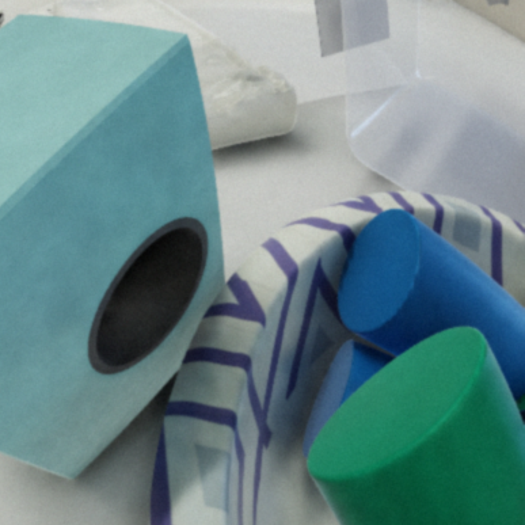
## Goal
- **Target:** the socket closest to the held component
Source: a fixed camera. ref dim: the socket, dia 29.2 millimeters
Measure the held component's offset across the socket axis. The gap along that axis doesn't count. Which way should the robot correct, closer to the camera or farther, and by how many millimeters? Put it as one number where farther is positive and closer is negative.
+12.8 mm
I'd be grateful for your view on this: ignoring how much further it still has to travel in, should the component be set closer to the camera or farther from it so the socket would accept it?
farther
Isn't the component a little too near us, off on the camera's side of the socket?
Yes
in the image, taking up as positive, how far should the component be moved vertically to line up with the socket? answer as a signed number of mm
-9.1 mm
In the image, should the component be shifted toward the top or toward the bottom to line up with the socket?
Toward the bottom
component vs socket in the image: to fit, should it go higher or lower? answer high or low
low
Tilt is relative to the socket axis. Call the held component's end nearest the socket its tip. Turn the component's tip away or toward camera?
away
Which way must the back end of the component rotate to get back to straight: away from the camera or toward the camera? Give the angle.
Toward the camera, 16°
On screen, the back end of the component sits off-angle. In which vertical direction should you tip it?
Up
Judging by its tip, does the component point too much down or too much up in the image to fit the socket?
up
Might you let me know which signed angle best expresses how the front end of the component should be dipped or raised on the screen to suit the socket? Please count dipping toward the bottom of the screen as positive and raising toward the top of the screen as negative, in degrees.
+18°
